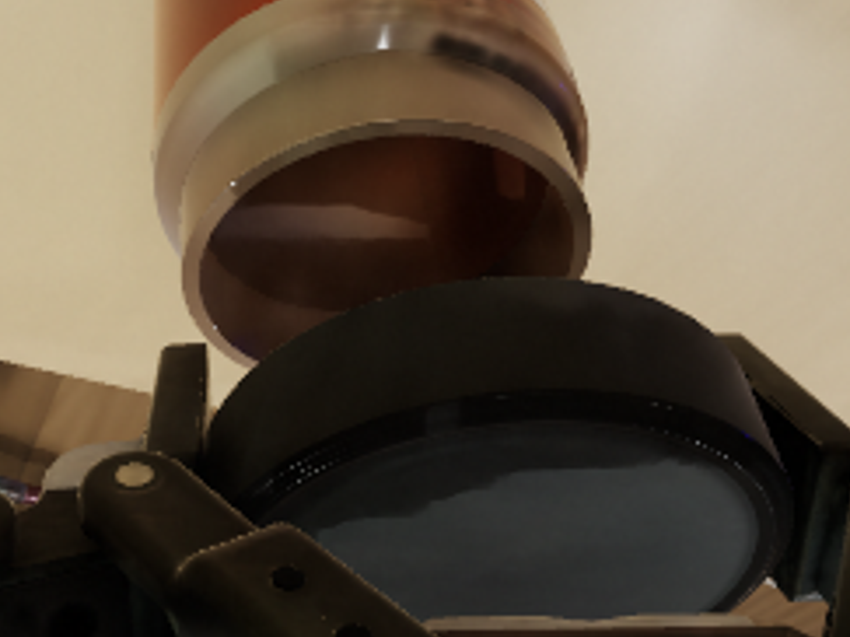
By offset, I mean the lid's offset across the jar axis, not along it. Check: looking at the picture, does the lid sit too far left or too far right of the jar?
Too far right
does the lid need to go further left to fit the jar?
yes
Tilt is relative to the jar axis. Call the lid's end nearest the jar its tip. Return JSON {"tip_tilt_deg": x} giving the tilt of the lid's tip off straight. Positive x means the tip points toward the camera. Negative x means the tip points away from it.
{"tip_tilt_deg": -4}
